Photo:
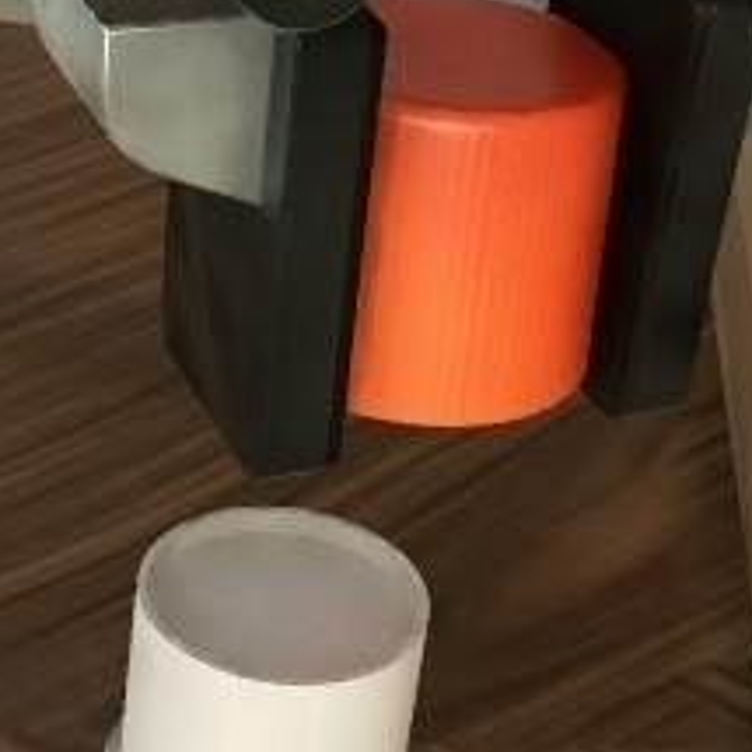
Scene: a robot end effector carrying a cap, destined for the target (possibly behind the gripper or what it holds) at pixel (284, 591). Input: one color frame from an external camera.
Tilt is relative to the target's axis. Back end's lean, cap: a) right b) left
b
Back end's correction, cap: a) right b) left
a
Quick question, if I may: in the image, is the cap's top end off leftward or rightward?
It is off 3° leftward.
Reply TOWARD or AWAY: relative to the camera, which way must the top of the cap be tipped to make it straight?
TOWARD
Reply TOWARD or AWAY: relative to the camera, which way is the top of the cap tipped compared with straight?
AWAY
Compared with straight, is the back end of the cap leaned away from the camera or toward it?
Away from the camera
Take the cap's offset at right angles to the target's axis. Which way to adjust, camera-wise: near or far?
Near.
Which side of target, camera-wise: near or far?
Far.
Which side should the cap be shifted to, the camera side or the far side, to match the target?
The camera side, 11 mm.
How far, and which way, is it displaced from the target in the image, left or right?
8 mm right
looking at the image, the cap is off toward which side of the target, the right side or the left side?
the right side
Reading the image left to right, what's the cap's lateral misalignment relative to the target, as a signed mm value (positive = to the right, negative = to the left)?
+8 mm
